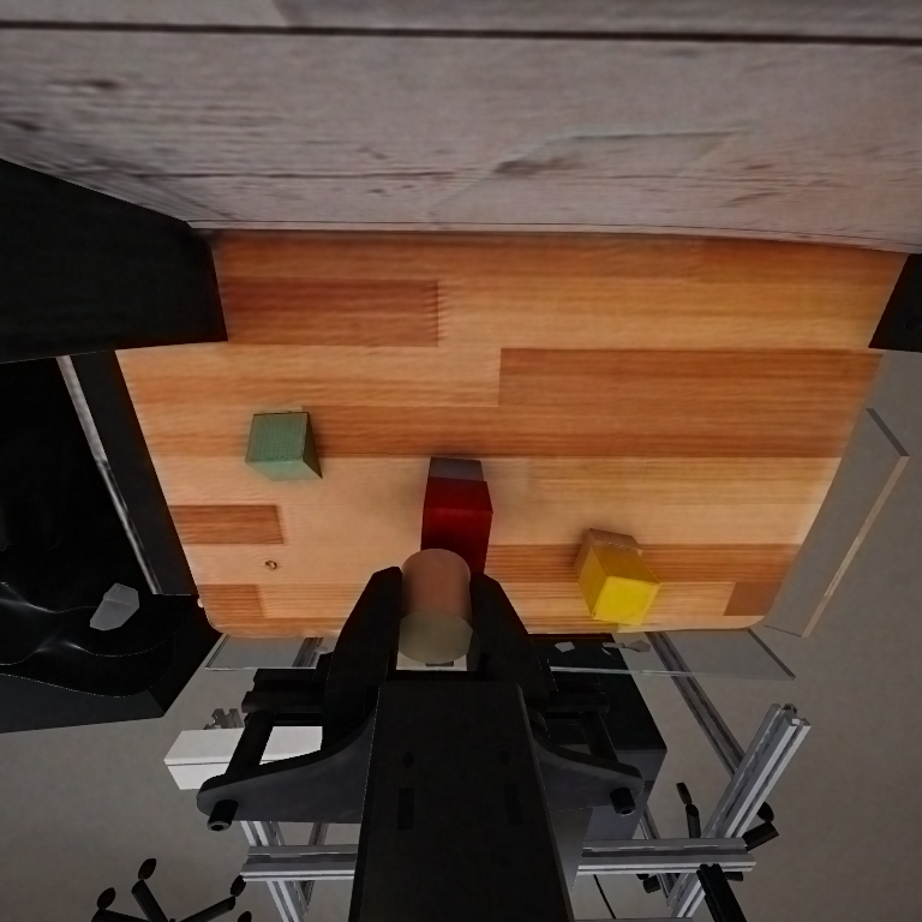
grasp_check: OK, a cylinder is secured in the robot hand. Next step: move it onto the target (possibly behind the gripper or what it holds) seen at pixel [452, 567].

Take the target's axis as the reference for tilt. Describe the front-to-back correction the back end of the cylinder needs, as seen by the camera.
Leaning toward the camera

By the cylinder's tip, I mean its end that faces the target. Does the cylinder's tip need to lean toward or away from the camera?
It needs to lean away from the camera.

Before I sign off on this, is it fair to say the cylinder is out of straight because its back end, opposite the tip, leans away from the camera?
Yes

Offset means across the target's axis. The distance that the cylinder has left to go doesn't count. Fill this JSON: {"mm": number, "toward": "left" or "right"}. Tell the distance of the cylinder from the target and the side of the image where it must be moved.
{"mm": 7, "toward": "right"}

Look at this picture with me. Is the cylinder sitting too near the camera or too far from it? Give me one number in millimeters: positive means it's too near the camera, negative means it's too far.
+3 mm
